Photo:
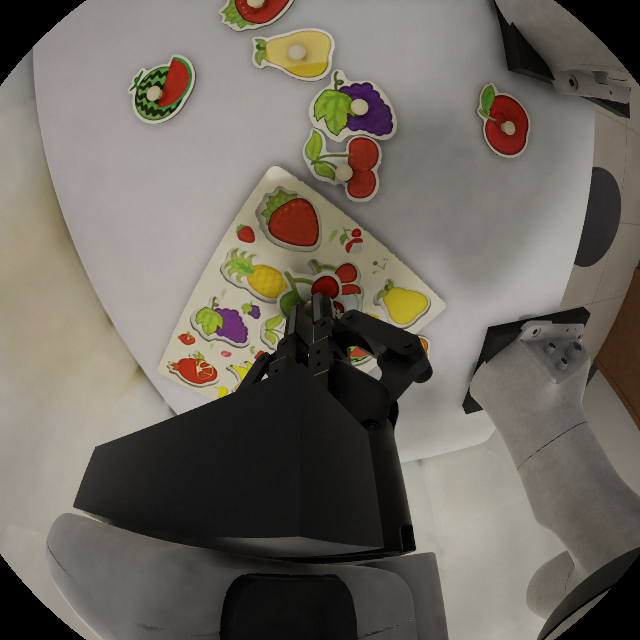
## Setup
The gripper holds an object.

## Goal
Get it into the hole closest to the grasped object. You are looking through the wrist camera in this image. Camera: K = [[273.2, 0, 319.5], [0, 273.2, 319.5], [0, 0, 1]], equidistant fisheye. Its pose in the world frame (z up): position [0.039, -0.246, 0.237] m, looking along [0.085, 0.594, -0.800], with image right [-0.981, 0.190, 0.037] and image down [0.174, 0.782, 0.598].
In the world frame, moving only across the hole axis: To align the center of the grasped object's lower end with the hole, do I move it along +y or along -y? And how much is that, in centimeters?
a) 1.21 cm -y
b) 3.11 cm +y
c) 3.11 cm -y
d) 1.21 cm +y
d
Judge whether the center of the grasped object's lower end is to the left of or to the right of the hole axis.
Left
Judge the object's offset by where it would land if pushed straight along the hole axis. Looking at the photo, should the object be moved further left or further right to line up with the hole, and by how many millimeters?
Further right, 20.0 mm
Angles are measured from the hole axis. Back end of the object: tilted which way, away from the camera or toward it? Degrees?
Toward the camera, 4°
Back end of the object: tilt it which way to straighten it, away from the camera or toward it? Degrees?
Away from the camera, 4°
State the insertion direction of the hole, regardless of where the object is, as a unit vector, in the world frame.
[0.00, 0.00, -1.00]
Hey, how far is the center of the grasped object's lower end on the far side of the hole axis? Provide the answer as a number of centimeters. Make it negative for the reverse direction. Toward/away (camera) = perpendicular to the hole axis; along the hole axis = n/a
-1.01
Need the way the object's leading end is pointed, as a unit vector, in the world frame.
[-0.03, 0.07, -1.00]
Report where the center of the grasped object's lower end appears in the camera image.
[312, 306]
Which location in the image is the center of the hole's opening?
[334, 292]
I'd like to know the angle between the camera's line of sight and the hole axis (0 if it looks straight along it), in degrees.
31
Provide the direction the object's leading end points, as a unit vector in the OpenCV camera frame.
[0.00, -0.55, 0.84]
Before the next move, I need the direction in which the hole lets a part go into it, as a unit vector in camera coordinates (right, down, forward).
[-0.04, -0.60, 0.80]
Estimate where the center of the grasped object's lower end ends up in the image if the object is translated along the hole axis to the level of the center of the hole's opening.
[311, 284]
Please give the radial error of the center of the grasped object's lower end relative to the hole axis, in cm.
2.24
